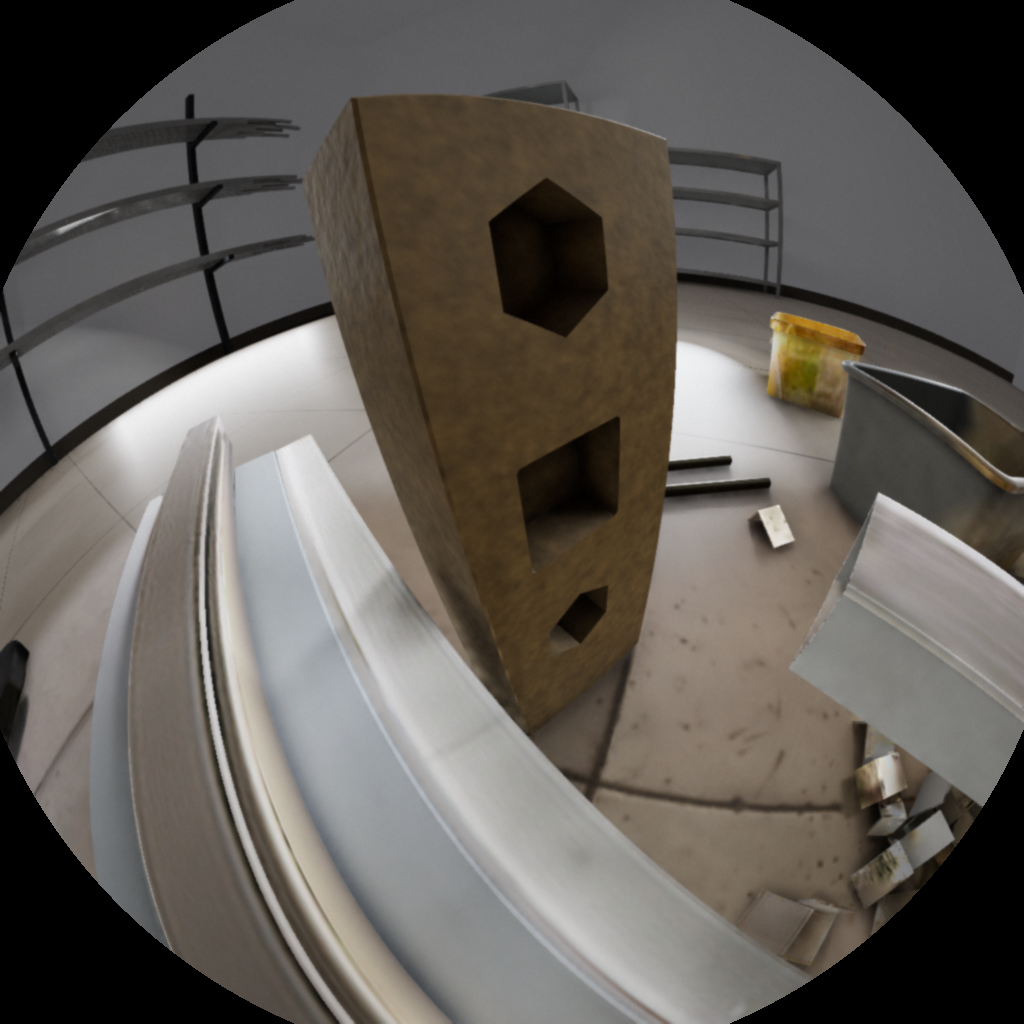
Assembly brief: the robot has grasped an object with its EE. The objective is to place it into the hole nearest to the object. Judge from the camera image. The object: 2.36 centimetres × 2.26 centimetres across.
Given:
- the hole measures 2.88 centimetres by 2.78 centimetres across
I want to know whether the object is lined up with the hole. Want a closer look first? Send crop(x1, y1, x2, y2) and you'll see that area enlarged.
crop(360, 310, 940, 890)
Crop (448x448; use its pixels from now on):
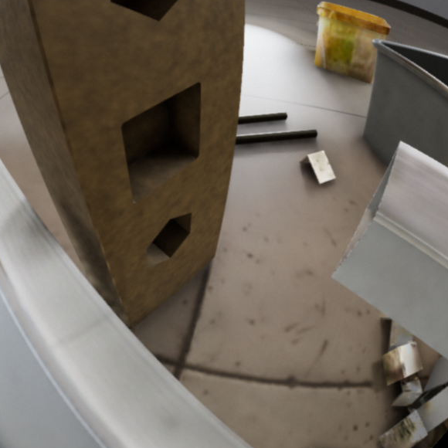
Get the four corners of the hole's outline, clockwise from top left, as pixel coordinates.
[120, 124], [200, 80], [199, 156], [133, 204]
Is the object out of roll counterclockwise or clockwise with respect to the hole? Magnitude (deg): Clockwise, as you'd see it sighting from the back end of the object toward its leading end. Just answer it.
counterclockwise, 5°
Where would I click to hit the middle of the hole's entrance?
[167, 143]
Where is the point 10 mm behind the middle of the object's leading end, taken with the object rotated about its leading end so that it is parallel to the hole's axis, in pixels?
[406, 234]
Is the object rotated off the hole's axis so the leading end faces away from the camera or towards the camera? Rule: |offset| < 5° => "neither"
neither
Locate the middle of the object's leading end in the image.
[370, 210]
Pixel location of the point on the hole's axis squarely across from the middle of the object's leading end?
[345, 254]
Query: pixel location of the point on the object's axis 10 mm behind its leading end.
[406, 233]
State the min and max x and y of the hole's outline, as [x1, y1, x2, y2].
[120, 80, 200, 204]
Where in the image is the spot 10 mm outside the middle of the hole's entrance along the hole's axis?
[194, 159]
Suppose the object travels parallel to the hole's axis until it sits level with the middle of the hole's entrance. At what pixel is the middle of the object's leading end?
[184, 110]
